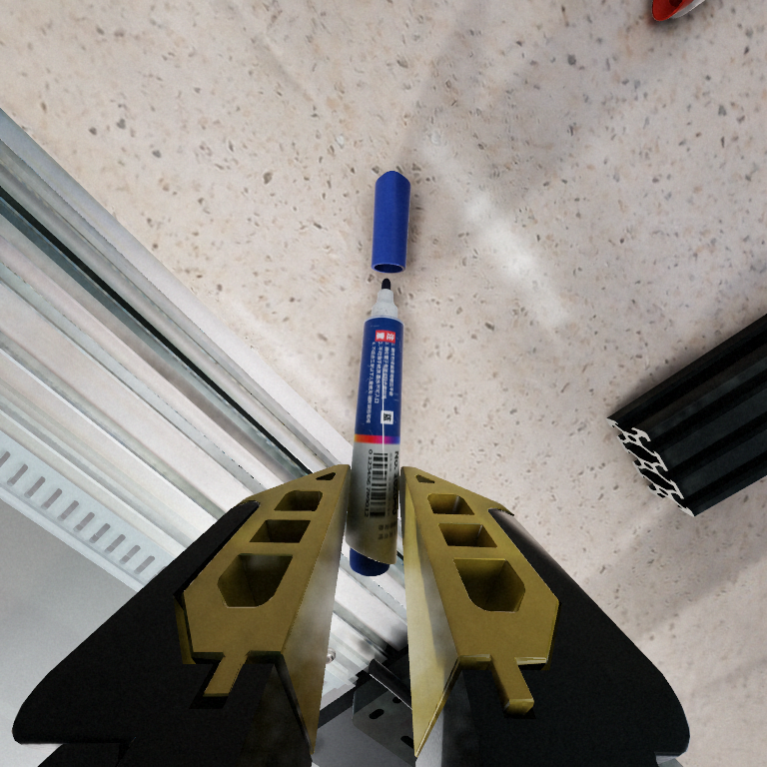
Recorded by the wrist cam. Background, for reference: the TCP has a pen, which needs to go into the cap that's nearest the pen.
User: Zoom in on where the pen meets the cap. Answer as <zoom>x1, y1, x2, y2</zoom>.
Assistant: <zoom>320, 260, 420, 360</zoom>
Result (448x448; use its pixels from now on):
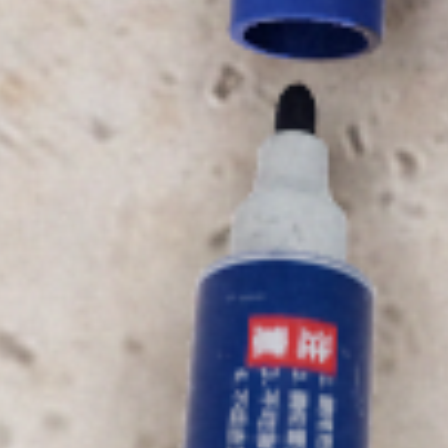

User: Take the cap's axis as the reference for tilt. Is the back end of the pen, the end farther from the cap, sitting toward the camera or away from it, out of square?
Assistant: Toward the camera

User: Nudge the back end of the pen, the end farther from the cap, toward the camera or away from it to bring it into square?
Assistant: Away from it

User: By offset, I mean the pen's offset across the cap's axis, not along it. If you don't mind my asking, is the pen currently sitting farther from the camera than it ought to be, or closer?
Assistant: farther

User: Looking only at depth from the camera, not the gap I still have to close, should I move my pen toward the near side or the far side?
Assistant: Toward the near side.

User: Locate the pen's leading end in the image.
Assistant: (297, 85)

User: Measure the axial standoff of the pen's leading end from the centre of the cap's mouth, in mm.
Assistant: 2.7

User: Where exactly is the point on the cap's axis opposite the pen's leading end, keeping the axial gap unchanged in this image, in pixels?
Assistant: (304, 69)

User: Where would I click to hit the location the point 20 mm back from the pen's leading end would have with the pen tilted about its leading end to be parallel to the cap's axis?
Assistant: (287, 280)

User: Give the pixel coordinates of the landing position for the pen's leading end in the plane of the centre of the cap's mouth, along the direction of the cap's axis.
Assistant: (299, 58)
